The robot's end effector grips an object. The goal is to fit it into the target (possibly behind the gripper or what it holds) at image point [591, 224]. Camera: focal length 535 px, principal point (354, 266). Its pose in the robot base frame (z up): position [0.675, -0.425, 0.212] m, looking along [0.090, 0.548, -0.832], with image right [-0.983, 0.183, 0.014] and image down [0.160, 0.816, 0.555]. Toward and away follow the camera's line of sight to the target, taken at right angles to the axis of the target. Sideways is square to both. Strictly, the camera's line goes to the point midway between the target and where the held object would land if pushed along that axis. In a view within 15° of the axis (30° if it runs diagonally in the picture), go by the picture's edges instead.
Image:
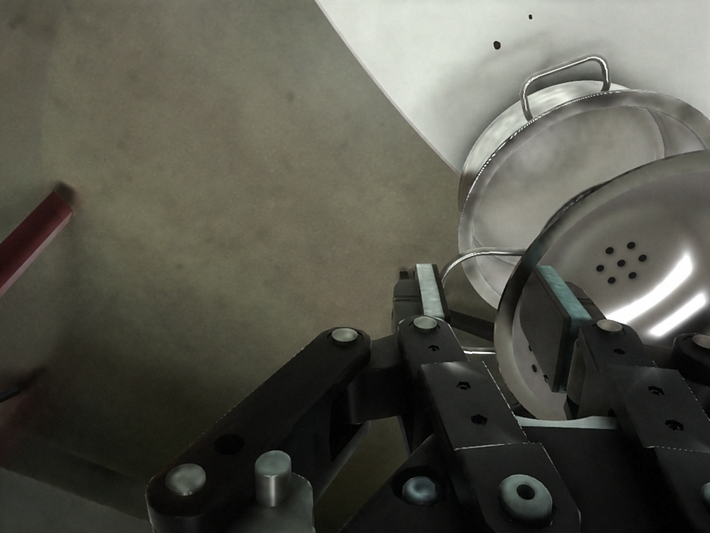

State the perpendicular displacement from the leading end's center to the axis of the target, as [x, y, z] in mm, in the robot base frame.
[0.7, -1.6, 0.0]
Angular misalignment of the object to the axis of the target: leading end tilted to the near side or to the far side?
Far side
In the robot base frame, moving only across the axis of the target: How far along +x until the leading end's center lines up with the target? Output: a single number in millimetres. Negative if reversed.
0.7
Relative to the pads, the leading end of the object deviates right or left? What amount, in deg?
Left, 2.4°
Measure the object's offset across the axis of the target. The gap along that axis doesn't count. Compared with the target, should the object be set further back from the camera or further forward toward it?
Further forward
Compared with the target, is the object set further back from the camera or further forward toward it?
Further back
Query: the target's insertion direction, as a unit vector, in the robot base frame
[0.00, 0.00, -1.00]
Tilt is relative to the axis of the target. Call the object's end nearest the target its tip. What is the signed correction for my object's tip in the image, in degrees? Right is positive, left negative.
2.4°
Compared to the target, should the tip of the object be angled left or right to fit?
Right.
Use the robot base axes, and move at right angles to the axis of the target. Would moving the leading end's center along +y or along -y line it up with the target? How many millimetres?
-y, 1.6 mm
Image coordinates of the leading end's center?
(612, 253)
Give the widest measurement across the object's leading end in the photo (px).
174 px
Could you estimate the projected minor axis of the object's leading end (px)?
131 px
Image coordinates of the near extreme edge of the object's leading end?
(569, 198)
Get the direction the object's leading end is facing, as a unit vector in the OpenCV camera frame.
[0.00, -0.49, 0.87]
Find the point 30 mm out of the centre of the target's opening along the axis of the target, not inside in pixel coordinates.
(626, 269)
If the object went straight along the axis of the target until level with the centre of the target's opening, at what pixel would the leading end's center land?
(593, 228)
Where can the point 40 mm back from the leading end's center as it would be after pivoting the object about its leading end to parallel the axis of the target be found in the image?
(669, 327)
